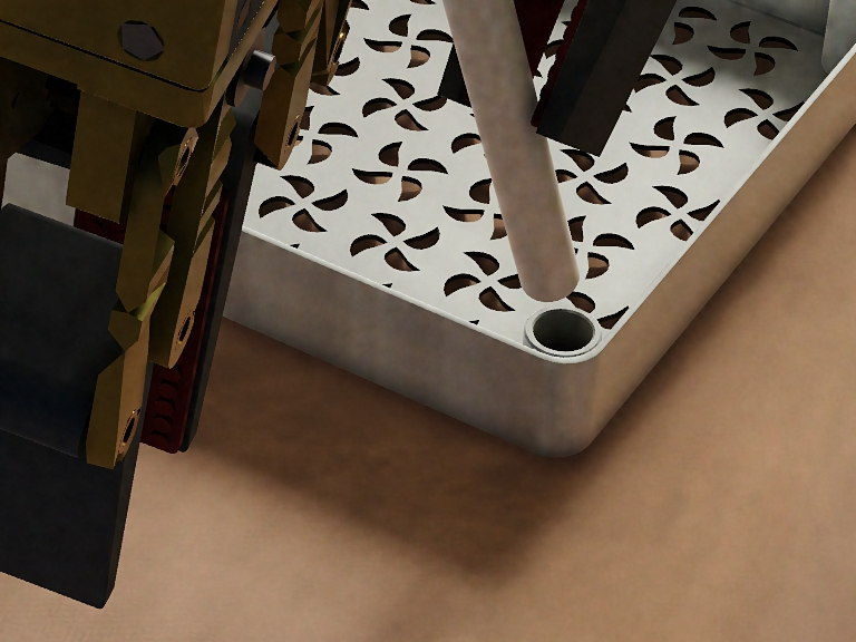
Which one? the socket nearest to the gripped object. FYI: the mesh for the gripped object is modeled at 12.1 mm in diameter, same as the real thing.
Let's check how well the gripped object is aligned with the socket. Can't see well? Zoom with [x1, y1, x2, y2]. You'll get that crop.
[400, 50, 770, 420]
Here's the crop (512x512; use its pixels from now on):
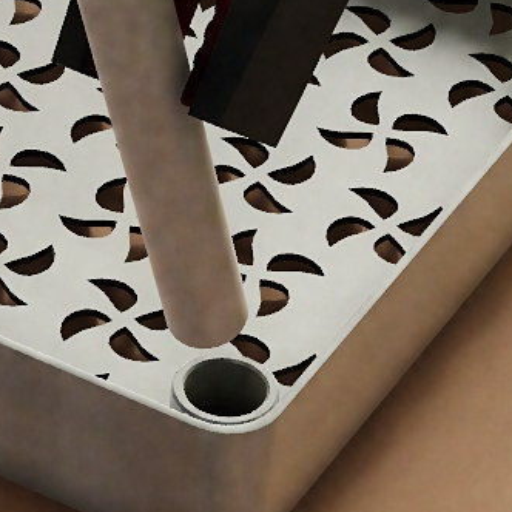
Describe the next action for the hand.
Tilt the gripped object's top 10.4° right and 18.1° away from the camera, pivoting on its lower end. Shift the gripped object 3.6 mm right. Then push it straight in.
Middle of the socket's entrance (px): [225, 387]
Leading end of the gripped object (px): [207, 314]
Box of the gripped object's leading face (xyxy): [166, 279, 248, 349]
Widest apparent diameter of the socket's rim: 84 px
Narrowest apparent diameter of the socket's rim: 55 px
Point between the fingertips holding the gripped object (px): [174, 80]
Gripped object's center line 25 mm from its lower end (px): [183, 221]
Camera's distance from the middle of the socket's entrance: 63.3 cm
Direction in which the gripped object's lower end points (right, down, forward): [0.17, 0.51, 0.84]
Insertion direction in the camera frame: [-0.04, 0.75, 0.66]
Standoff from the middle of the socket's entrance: 13.6 mm
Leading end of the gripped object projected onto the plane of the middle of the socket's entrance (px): [201, 384]
